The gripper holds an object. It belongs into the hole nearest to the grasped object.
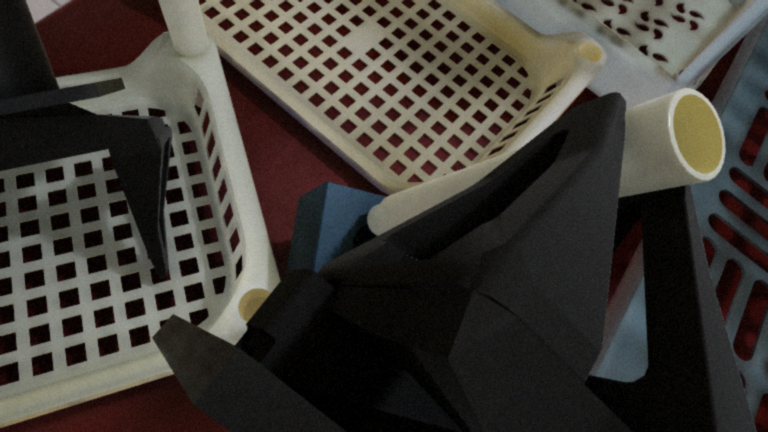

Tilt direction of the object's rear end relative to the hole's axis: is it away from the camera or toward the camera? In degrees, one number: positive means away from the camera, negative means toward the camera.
1
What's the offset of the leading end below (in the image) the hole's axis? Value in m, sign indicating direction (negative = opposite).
-0.0103
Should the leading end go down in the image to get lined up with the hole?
yes
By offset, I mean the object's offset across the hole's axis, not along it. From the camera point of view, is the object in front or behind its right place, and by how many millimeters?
Behind, 6.2 mm
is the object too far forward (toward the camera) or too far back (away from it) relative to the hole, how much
too far back, 6.2 mm
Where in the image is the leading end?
(381, 220)
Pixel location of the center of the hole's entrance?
(374, 245)
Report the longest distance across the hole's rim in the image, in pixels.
46 px
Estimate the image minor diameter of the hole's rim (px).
41 px
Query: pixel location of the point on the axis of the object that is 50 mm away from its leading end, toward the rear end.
(444, 203)
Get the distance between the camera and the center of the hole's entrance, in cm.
22.7 cm
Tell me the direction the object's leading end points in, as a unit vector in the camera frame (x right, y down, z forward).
[-0.47, 0.13, 0.87]
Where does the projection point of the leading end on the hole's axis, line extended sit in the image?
(375, 245)
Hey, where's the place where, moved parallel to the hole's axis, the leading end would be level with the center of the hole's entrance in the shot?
(380, 220)
